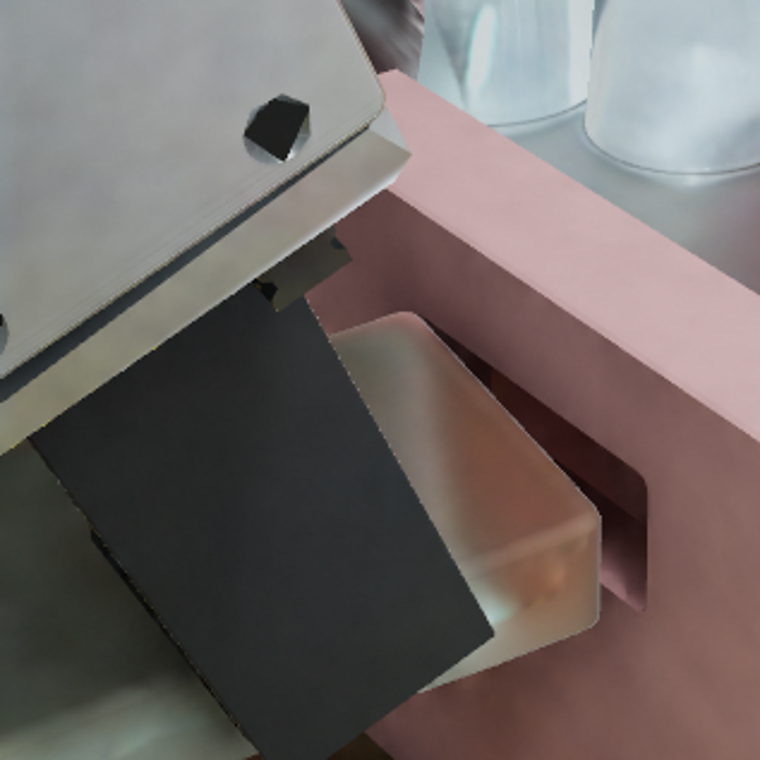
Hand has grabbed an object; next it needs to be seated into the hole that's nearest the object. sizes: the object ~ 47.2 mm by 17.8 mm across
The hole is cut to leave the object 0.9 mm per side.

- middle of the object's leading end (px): [510, 460]
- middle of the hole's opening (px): [526, 459]
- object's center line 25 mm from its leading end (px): [327, 528]
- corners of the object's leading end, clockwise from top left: [418, 302], [610, 514], [606, 625], [422, 411]
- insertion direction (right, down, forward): [0.80, -0.34, 0.50]
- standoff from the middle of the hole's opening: 2 mm
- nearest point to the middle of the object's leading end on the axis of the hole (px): [511, 464]
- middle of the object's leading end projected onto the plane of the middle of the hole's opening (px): [524, 454]
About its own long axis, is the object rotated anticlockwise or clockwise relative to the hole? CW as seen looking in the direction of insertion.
clockwise
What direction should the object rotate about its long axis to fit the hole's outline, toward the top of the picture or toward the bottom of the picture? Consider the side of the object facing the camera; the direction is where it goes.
up
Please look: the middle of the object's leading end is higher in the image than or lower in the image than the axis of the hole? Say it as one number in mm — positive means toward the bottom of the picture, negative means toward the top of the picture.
-1
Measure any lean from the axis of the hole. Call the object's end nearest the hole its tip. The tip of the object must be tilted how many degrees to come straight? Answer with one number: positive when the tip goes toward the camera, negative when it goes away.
-7°
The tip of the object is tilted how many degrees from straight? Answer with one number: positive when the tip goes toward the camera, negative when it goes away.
+7°
